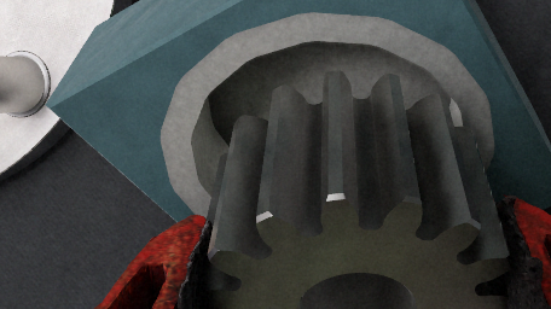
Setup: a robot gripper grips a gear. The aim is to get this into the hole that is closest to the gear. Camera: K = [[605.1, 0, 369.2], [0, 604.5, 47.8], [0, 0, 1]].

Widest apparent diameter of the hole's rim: 272 px
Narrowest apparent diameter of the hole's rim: 205 px
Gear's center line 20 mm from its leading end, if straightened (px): [355, 277]
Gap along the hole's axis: 4 mm
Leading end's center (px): [350, 174]
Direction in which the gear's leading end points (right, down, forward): [-0.06, -0.54, 0.84]

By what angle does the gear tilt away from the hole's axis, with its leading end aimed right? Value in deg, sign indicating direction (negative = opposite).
0
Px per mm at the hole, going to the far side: 4.4
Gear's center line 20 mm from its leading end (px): [355, 277]
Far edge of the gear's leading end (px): [351, 258]
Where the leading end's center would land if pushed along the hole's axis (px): [349, 157]
